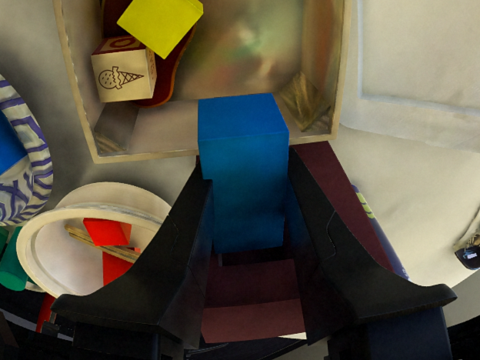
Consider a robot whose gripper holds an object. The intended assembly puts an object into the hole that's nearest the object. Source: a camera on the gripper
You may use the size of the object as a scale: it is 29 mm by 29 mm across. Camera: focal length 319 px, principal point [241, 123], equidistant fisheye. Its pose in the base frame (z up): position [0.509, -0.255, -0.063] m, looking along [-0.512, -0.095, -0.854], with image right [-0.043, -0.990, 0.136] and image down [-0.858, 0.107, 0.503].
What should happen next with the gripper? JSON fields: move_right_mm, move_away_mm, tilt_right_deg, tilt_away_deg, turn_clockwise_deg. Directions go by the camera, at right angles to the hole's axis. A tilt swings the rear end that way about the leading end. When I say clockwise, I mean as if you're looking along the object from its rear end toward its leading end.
{"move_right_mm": 4.0, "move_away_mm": -2.2, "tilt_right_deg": 0, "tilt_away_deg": 0, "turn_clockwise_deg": 1}
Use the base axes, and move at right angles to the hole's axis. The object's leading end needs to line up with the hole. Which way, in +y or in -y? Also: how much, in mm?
-y, 3.7 mm
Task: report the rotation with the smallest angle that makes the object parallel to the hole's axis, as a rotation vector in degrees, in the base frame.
[0, 0, 0]
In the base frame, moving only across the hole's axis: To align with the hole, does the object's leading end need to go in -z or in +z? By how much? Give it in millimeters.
+z, 2.7 mm
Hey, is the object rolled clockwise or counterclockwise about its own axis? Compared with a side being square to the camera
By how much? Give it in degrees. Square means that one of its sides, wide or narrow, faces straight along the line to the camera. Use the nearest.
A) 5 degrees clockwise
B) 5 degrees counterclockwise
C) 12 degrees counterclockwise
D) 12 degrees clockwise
B
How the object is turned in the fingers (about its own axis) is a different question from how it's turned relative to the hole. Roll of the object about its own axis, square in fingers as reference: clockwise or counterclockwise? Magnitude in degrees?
Counterclockwise, 6 degrees
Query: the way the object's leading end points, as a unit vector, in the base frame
[-1.00, 0.00, 0.00]
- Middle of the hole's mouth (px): [254, 232]
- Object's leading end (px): [245, 226]
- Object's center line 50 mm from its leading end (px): [240, 134]
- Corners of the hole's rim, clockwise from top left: [216, 210], [283, 203], [298, 257], [218, 266]
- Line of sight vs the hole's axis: 39 degrees
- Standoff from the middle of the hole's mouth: 2.7 mm
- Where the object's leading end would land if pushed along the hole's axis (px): [245, 229]
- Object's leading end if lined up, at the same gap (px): [254, 229]
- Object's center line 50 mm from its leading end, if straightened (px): [239, 134]
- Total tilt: 0 degrees
